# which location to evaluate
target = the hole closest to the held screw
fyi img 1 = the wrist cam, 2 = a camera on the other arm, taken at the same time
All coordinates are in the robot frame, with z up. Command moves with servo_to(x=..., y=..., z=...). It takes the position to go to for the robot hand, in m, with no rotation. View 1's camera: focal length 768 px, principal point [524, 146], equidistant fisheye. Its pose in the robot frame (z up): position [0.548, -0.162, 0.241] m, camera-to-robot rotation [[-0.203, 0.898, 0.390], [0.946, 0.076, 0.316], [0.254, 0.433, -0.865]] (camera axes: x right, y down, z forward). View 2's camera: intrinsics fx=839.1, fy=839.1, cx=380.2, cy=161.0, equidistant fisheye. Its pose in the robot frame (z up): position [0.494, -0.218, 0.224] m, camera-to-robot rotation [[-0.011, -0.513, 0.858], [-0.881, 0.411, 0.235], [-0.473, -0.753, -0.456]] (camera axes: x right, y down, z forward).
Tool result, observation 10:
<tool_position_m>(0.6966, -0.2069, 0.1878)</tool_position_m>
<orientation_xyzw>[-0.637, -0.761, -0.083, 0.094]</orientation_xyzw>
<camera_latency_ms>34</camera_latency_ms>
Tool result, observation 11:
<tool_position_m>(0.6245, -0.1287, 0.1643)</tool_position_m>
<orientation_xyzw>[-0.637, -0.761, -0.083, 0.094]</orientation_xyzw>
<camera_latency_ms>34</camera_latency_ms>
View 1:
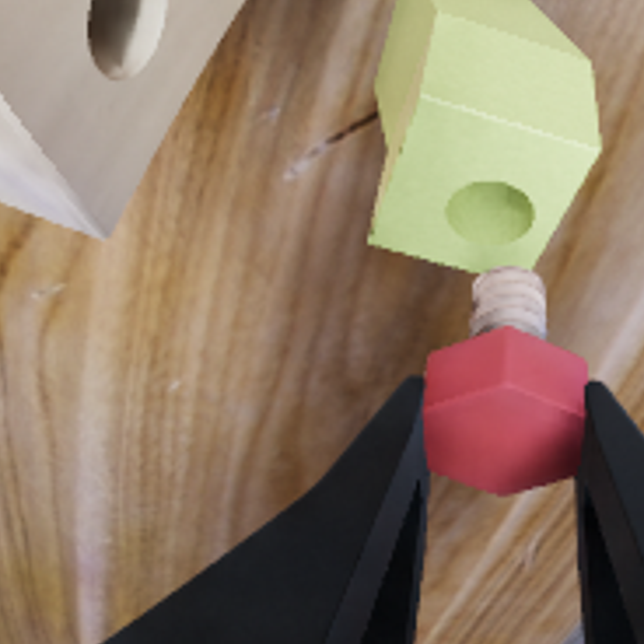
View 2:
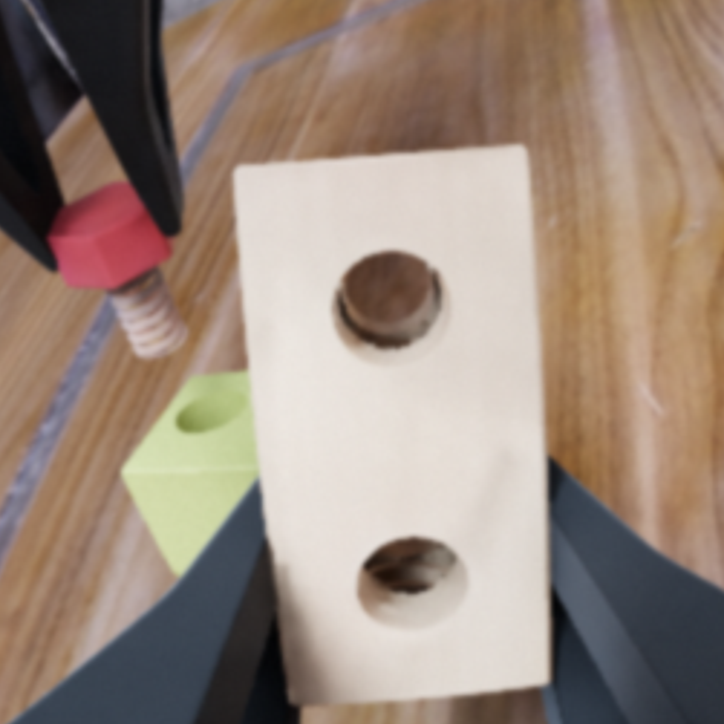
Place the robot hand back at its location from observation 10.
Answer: servo_to(x=0.6966, y=-0.2069, z=0.1878)

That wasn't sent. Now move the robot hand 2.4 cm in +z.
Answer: servo_to(x=0.6245, y=-0.1287, z=0.1883)
